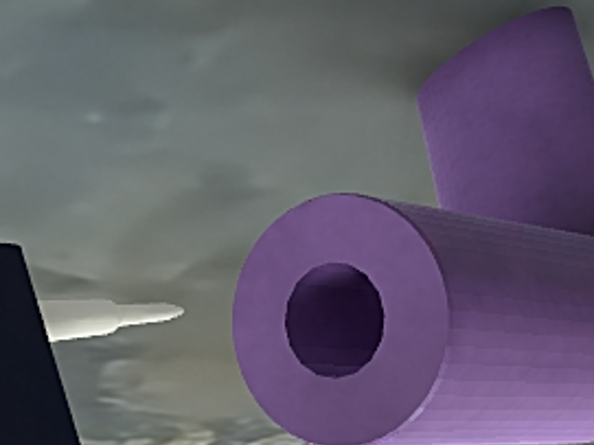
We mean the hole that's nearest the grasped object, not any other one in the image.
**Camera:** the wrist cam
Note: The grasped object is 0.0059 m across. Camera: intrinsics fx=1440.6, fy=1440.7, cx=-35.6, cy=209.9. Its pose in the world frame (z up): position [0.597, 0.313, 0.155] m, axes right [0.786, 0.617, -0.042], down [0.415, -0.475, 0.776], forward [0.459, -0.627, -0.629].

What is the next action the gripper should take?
Swing the grasped object's rear end 6 degrees up in the image and 3 degrees towards the camera, pivoting on its leading end. Shift the grasped object 4.9 mm towards the camera. Then push it straight in.
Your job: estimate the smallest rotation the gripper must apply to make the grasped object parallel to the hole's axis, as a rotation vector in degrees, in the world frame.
[-2, -4, -5]
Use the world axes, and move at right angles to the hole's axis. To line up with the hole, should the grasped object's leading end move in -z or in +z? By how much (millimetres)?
+z, 2.1 mm
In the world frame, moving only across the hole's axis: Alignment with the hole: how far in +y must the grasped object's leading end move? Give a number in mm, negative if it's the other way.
4.4
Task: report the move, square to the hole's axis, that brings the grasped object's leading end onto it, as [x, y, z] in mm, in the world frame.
[0.8, 4.4, 2.1]
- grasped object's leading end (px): [181, 310]
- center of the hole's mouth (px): [333, 320]
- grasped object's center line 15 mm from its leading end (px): [68, 319]
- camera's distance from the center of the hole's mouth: 15.3 cm
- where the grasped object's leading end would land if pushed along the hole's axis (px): [293, 318]
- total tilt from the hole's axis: 7 degrees
